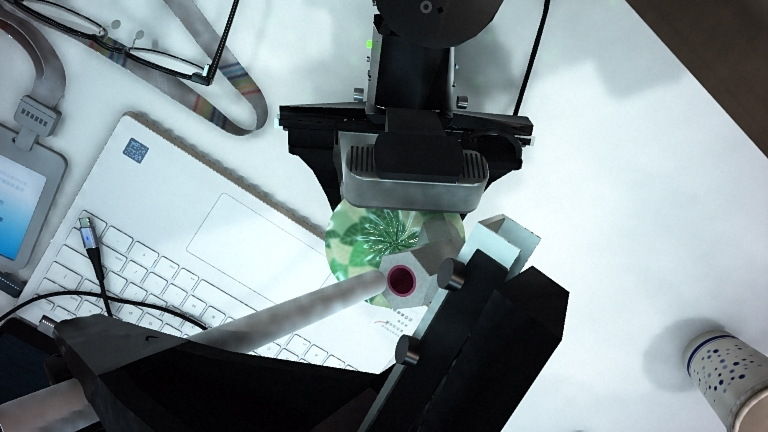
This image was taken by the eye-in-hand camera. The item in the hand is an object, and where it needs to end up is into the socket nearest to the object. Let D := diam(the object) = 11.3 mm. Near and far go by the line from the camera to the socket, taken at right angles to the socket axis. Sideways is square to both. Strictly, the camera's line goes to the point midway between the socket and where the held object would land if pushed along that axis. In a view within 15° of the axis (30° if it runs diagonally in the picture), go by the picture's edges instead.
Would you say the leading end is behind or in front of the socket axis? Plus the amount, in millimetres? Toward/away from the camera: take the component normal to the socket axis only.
behind, 3 mm
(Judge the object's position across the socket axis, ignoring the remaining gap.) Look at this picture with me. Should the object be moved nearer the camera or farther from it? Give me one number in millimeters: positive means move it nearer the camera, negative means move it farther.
+3 mm
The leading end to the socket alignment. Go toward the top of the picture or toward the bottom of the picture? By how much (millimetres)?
down, 4 mm
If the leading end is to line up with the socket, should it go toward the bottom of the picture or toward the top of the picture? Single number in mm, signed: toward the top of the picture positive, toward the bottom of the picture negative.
-4
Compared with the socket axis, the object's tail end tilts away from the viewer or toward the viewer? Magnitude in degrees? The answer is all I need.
away, 1 degree
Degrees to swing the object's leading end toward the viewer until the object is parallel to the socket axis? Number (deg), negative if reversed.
-1
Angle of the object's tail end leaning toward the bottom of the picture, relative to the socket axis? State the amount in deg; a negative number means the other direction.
1
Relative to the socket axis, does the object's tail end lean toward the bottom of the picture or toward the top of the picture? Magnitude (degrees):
down, 1 degree
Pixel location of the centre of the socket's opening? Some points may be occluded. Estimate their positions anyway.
(401, 280)
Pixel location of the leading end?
(375, 281)
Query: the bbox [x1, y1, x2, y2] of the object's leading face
[365, 269, 386, 293]
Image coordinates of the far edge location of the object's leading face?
(365, 285)
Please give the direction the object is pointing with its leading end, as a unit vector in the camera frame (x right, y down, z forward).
[0.49, -0.09, 0.87]
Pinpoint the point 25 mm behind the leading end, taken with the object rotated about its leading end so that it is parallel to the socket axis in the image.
(345, 292)
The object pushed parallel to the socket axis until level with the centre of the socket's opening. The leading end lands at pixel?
(393, 275)
